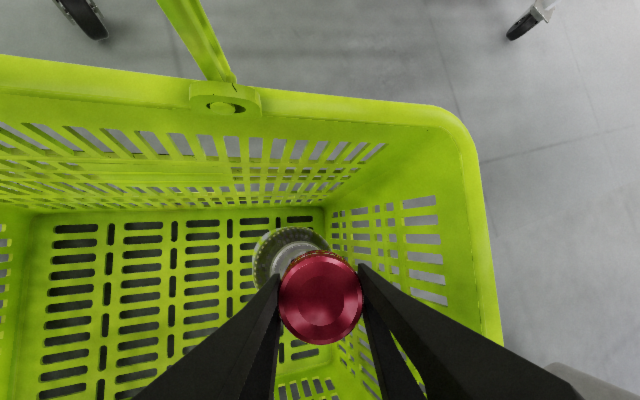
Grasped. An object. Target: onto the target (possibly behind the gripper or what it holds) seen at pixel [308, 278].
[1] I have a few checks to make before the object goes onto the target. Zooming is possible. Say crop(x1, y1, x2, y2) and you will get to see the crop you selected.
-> crop(250, 220, 390, 360)
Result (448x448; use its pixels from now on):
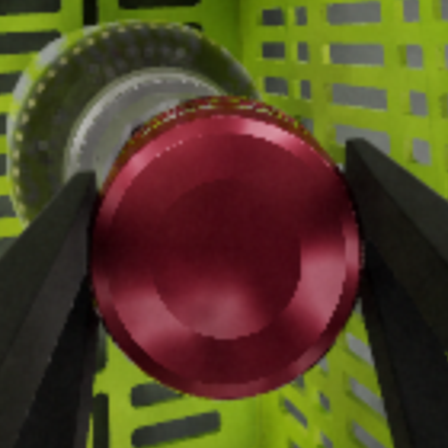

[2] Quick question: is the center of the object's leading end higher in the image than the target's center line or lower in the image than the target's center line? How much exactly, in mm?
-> Lower, 0.4 mm

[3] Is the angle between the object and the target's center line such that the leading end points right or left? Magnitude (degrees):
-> Right, 15°

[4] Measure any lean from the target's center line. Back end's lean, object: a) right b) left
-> b
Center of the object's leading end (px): [222, 217]
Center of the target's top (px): [187, 186]
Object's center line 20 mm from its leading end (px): [227, 258]
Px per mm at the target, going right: 5.1
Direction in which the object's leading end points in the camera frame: [-0.04, 0.12, 0.99]
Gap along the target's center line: 23.3 mm
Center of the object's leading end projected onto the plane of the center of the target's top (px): [186, 188]
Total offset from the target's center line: 0.4 mm
